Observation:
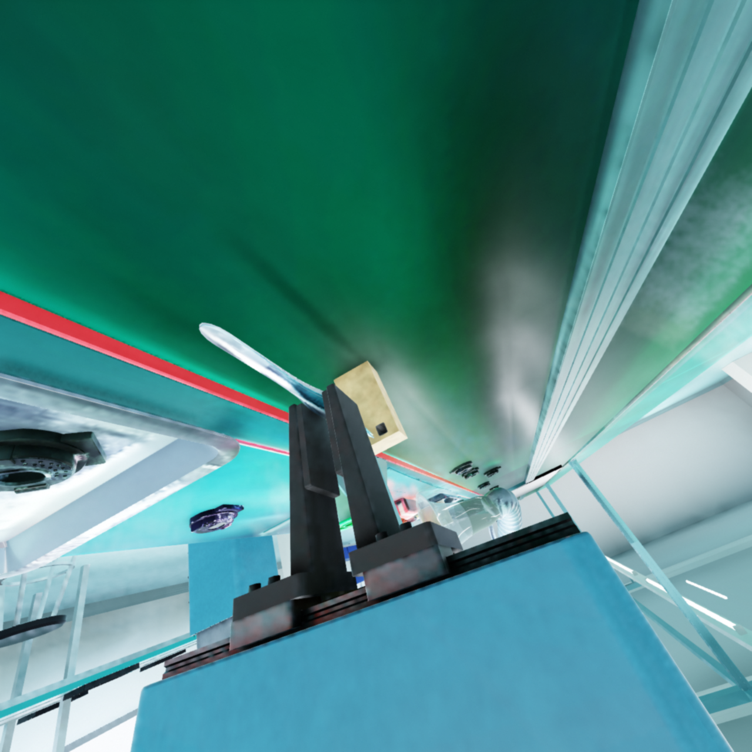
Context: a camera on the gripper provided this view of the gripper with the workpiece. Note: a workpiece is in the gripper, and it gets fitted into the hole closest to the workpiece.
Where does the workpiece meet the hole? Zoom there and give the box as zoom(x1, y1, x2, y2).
zoom(310, 400, 410, 500)
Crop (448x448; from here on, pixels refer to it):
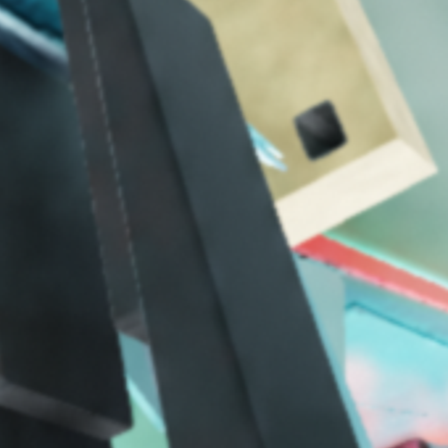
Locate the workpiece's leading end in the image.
(282, 162)
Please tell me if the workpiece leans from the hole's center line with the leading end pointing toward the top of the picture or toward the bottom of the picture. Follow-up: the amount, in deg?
down, 3 degrees
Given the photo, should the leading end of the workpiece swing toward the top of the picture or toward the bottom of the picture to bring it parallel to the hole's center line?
up
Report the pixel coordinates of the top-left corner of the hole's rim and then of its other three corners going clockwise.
(294, 119), (329, 100), (346, 142), (311, 160)
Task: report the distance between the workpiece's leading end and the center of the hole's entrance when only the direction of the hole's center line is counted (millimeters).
2 mm
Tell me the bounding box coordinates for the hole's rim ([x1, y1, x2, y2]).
[294, 100, 346, 160]
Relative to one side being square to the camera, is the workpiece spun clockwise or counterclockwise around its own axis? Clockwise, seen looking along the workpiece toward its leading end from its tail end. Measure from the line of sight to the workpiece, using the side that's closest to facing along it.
clockwise
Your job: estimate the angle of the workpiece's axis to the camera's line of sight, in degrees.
30 degrees
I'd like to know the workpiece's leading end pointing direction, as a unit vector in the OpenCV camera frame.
[0.42, 0.44, 0.80]
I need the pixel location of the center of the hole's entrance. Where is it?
(320, 130)
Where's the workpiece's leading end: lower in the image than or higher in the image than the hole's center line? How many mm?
lower, 5 mm
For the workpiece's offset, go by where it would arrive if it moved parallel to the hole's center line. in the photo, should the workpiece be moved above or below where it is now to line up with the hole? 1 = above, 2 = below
1
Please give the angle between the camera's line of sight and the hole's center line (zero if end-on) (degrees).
25 degrees
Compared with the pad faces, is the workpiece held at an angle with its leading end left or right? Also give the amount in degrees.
right, 1 degree
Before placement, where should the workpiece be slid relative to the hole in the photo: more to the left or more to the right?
It should be slid more to the right.
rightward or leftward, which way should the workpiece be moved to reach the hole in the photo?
rightward
